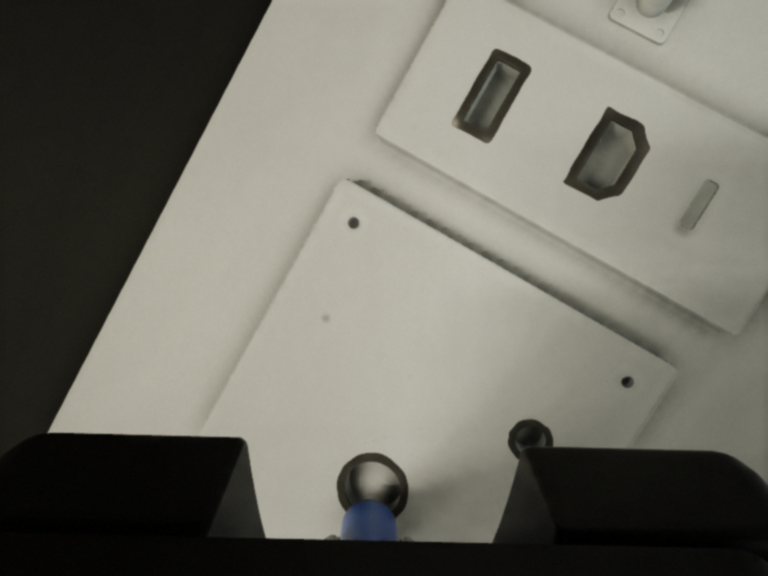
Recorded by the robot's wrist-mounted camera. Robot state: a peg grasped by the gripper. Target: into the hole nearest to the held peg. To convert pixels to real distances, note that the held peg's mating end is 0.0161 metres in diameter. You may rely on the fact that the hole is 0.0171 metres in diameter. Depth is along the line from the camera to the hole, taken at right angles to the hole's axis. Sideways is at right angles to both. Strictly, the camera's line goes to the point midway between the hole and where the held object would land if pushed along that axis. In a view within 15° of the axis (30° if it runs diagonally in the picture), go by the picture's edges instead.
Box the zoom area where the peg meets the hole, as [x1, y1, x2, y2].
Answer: [300, 406, 470, 576]
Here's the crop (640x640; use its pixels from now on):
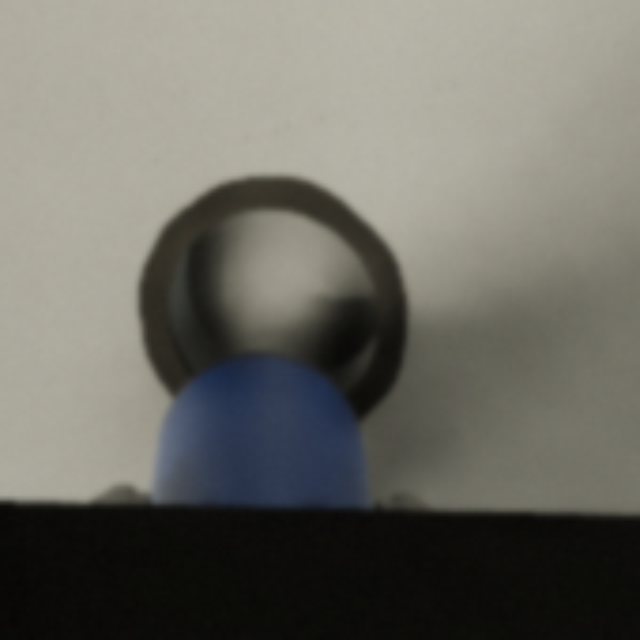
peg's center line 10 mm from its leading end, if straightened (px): [238, 515]
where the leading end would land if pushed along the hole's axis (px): [270, 425]
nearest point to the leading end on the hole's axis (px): [262, 341]
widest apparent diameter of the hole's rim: 218 px
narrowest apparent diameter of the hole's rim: 204 px
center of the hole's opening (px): [272, 315]
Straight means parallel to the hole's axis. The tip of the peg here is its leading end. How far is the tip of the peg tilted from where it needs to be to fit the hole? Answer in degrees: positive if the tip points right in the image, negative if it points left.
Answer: -6.0°
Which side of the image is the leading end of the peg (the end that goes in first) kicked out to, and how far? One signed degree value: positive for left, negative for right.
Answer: 6.0°
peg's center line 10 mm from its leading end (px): [259, 499]
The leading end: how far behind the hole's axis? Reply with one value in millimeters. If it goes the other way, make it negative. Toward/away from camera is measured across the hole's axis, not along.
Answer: 8
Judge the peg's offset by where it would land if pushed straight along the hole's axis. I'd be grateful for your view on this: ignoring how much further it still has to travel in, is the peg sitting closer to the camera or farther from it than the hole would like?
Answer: farther
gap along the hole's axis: 5 mm
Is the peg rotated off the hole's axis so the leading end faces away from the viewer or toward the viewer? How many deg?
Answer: 9.6° away
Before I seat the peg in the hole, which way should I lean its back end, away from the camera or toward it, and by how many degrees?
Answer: Away from the camera, by 9.6 degrees.
